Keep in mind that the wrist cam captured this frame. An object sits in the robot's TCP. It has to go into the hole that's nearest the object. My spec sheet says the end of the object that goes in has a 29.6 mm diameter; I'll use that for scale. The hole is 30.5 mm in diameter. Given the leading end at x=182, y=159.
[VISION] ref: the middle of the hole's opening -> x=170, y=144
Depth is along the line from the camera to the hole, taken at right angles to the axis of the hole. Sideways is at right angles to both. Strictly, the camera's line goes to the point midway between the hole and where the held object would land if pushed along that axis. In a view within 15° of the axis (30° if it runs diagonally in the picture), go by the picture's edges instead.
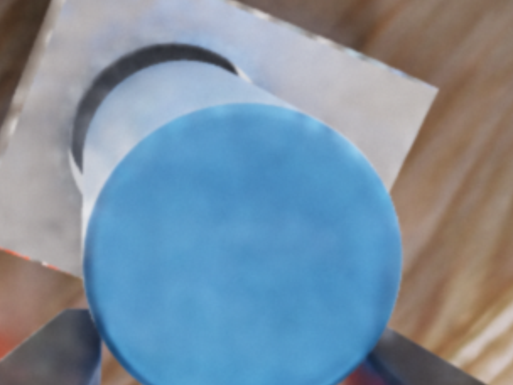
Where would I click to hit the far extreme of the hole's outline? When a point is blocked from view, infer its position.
x=216, y=229
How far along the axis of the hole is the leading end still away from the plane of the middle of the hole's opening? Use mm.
Hard to tell when looking along the axis: roughly 0 to 5 mm. A side view would help.
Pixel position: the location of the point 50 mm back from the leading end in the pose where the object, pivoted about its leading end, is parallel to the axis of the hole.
x=247, y=277
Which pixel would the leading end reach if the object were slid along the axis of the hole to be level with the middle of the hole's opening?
x=180, y=156
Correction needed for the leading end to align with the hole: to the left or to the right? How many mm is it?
Left, 0.5 mm
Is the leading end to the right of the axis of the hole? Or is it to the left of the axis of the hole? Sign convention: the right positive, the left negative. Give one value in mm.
0.5
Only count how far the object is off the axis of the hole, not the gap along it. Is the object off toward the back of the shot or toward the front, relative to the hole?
Toward the back
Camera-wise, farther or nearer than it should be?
Farther
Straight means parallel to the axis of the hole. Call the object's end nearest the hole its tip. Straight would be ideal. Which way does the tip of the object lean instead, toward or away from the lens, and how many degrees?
Away from the lens, 5°
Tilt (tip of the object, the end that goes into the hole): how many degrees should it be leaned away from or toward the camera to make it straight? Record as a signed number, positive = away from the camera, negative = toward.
-5°
